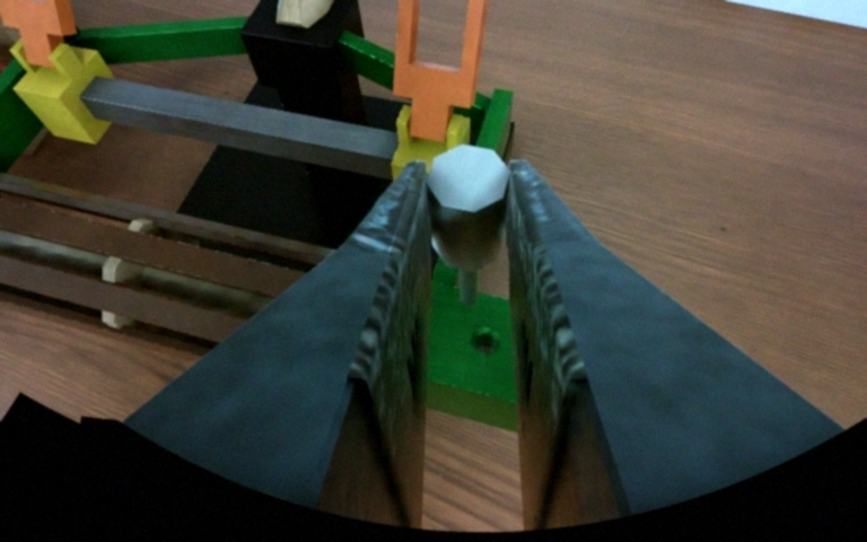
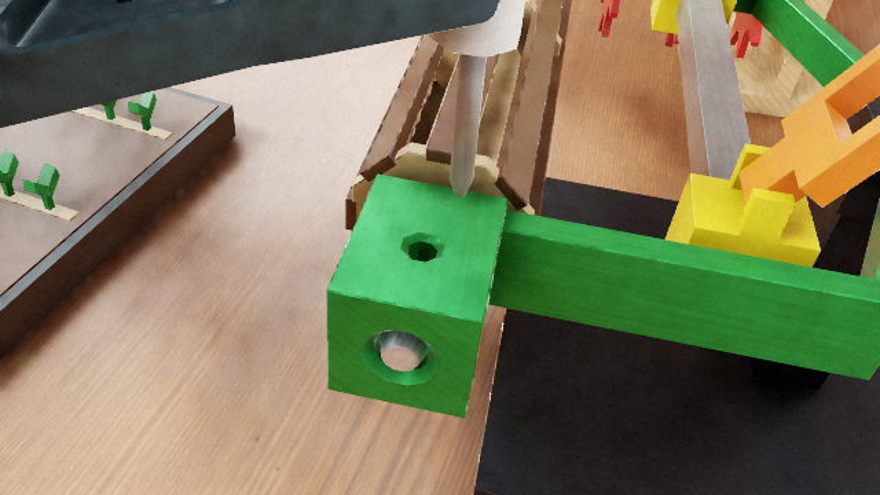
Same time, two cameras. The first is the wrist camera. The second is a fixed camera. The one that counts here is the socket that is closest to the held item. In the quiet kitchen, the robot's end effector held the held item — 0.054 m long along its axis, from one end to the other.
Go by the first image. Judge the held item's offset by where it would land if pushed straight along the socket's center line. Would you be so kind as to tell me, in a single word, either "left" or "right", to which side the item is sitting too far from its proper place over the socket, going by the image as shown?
left
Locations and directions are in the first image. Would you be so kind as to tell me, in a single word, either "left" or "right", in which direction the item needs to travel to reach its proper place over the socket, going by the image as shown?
right
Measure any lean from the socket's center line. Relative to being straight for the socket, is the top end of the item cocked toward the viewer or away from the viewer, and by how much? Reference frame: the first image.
Toward the viewer, 2°
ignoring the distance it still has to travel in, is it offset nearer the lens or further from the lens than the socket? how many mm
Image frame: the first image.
further from the lens, 6.2 mm
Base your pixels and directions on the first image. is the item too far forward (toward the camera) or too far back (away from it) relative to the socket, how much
too far back, 6.2 mm
